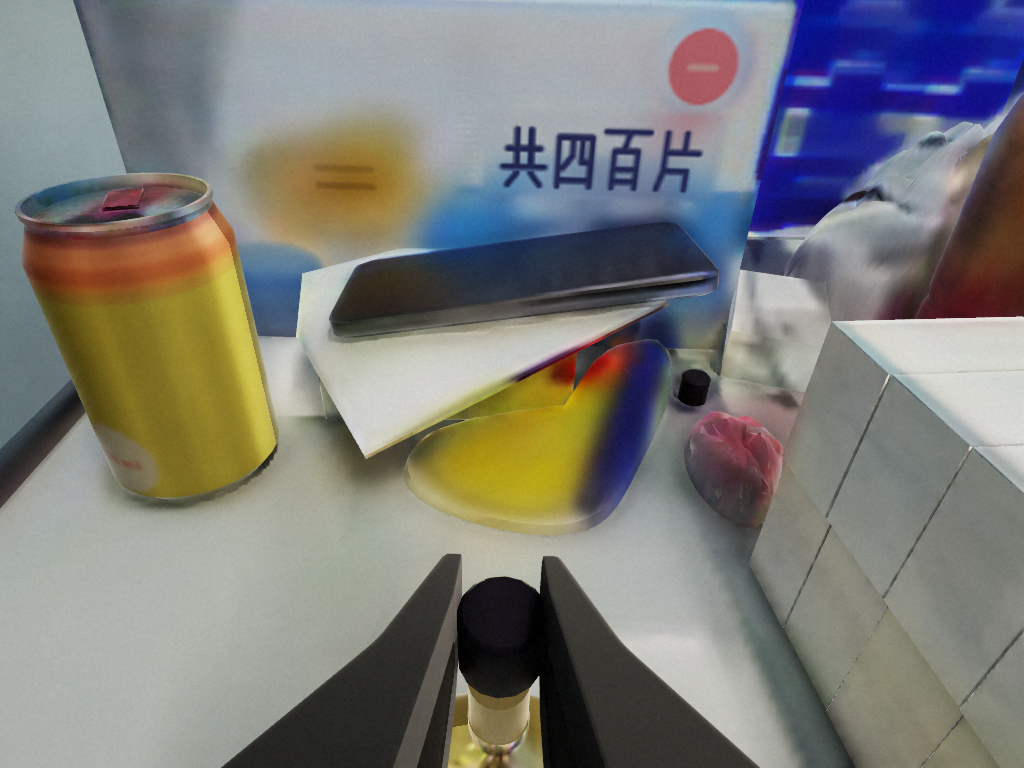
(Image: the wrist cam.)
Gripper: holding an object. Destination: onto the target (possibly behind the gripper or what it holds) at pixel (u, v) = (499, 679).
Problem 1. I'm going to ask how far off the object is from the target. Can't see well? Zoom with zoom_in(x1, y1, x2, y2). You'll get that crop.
zoom_in(410, 570, 590, 750)
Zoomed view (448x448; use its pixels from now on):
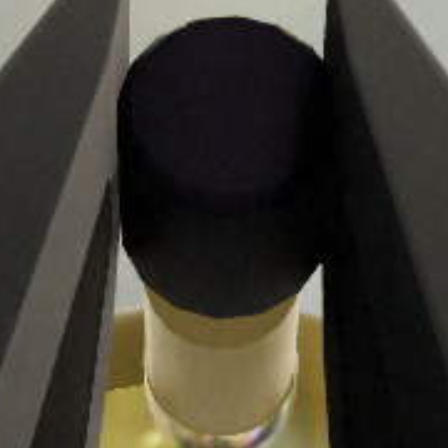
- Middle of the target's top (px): (222,271)
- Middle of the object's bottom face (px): (225,217)
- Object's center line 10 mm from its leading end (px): (228,135)
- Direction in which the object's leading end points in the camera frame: [-0.03, 0.81, 0.59]
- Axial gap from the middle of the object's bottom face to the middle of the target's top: 6.9 mm
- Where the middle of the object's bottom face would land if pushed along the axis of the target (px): (224,272)
